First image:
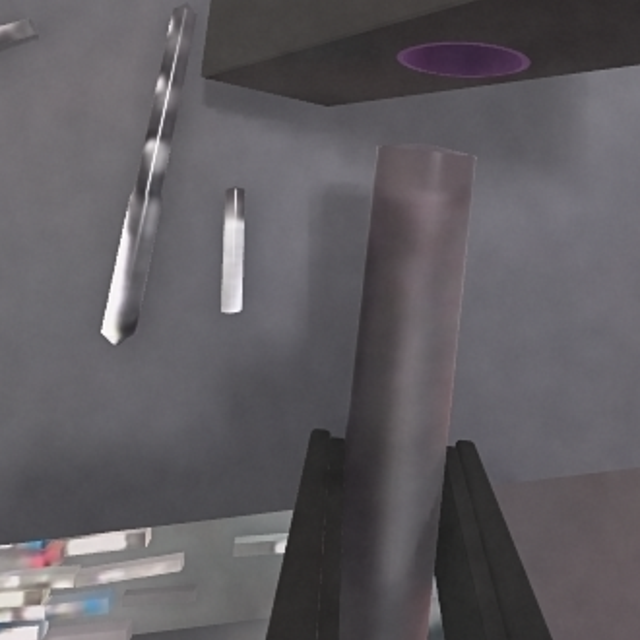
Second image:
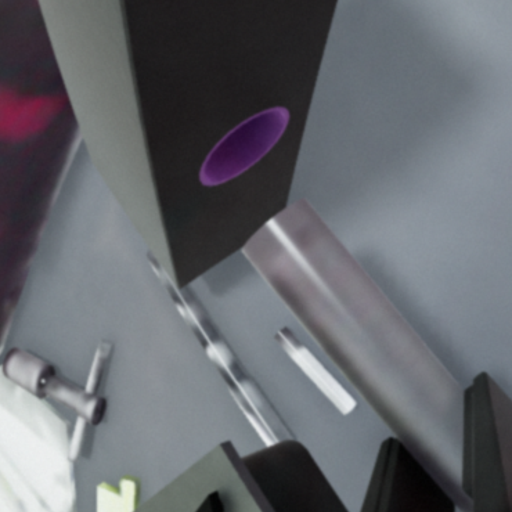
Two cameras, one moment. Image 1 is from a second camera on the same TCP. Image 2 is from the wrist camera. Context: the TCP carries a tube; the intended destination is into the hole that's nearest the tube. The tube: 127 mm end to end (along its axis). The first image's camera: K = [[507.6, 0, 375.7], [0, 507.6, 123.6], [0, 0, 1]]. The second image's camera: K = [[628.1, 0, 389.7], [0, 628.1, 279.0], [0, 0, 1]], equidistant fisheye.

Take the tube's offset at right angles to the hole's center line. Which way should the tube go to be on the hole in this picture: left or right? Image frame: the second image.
right
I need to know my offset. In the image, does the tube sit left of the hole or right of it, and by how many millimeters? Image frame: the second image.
Left of it, 6.3 mm
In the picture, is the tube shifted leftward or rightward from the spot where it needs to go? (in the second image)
It's shifted leftward.
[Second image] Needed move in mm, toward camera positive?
2.2 mm
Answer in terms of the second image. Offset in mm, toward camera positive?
-2.2 mm
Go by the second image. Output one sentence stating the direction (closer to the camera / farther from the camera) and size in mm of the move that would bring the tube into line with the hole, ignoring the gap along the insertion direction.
Move it 2.2 mm closer to the camera.
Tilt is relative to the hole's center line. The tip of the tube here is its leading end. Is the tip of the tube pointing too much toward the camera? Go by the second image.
Yes
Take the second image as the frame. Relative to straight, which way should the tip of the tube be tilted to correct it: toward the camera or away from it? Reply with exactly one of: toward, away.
away
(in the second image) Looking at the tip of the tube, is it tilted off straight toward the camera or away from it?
Toward
